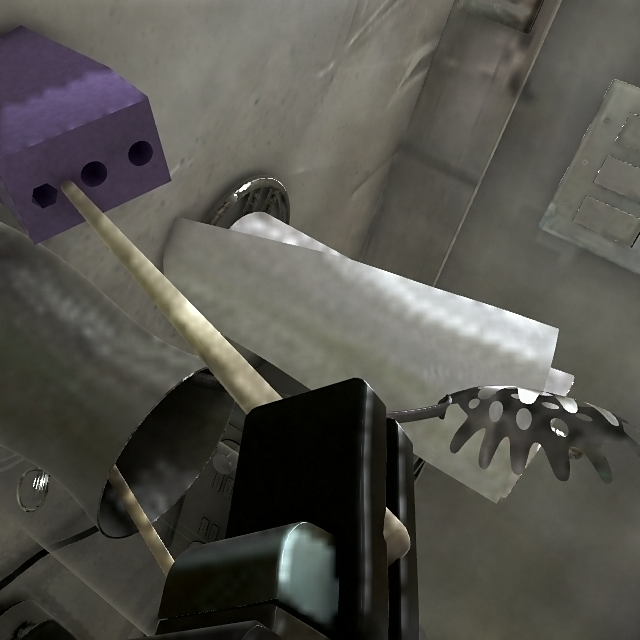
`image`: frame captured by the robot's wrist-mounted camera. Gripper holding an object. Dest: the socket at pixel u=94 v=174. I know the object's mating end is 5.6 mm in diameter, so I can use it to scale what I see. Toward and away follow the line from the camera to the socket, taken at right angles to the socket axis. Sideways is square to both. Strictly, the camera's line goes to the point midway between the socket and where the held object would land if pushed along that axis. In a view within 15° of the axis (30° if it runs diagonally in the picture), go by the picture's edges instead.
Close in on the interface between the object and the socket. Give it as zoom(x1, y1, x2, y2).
zoom(20, 130, 140, 250)
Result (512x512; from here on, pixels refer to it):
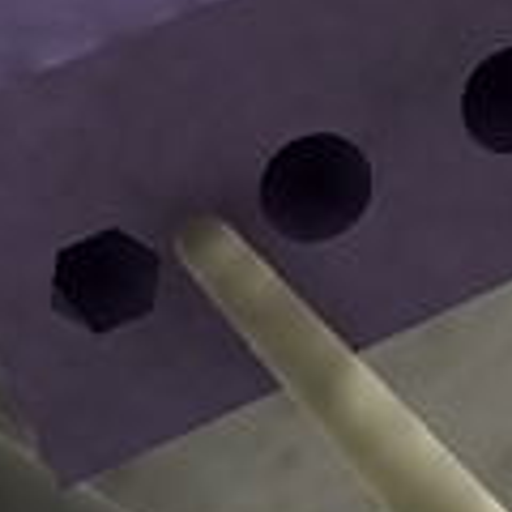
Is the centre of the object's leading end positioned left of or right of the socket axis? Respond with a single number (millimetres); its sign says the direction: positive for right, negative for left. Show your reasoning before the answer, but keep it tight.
Leading end at [202, 240], socket at [316, 188]
Gap along the axis ≈ 0.9 mm
Pushed straight in, it lands at [198, 236]
Its miss has a component of 118.6 px left
Scale that way ≈ 10.83 px/mm
Offset = 118.6 / 10.83 = 11.0 mm
So: -11.0
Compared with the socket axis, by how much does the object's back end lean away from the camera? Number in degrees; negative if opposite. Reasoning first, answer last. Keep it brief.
Leading end at [202, 240]
50 mm back along its center line: [325, 378]
If it were straight, that would be at [443, 503]
The difference has a component of 153.9 px toward the camera
At about 10.37 px/mm, that's 153.9 / 10.37 = 14.8 mm
Its back end leans asin(14.8 / 50) = 17° that way, so its leading end points away from the camera
So: -17
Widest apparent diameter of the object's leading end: 63 px
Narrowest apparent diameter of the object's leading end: 58 px
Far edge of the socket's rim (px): [351, 226]
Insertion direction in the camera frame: [-0.61, -0.55, 0.57]
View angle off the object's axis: 16°
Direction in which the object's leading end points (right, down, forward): [-0.49, -0.37, 0.79]
